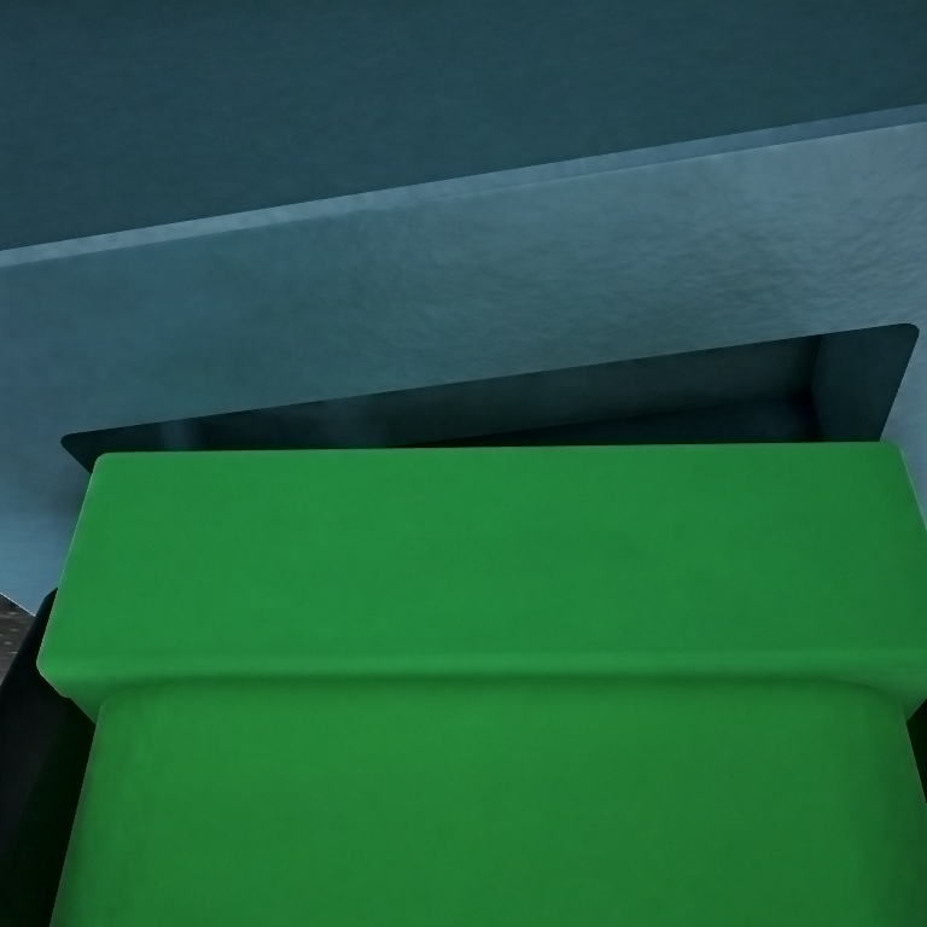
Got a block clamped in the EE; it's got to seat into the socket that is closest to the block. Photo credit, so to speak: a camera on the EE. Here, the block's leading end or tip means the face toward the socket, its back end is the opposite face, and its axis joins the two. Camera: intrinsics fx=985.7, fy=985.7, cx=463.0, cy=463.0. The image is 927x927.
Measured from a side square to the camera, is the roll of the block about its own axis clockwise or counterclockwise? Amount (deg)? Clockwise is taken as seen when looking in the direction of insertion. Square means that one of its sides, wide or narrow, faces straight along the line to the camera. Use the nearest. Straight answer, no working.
Counterclockwise, 1°
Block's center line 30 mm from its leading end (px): [497, 904]
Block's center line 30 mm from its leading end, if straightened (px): [517, 909]
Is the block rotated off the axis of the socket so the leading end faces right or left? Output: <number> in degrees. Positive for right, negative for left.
3
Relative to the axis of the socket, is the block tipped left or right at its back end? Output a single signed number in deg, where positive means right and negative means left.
-3
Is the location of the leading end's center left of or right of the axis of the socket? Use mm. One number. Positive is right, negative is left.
-0.5
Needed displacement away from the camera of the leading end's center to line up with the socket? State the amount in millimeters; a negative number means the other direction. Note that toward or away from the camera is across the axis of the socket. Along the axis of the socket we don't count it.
-2.0
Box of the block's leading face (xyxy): [90, 439, 906, 626]
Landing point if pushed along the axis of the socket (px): [491, 500]
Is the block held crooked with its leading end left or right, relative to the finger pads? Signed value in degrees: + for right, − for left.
0
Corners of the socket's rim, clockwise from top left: [52, 436], [924, 320], [844, 531], [219, 599]
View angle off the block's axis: 60°
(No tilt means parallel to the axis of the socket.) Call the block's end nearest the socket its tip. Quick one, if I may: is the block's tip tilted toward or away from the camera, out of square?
Away
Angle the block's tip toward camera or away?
toward
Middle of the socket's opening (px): [496, 489]
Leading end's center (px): [494, 547]
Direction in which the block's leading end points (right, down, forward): [0.01, -0.82, 0.58]
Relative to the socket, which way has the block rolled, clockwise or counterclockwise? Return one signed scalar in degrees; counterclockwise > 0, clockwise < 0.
-8
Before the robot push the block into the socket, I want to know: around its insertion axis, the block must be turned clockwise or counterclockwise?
Counterclockwise
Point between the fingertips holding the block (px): [495, 622]
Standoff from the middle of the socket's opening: 4.9 mm
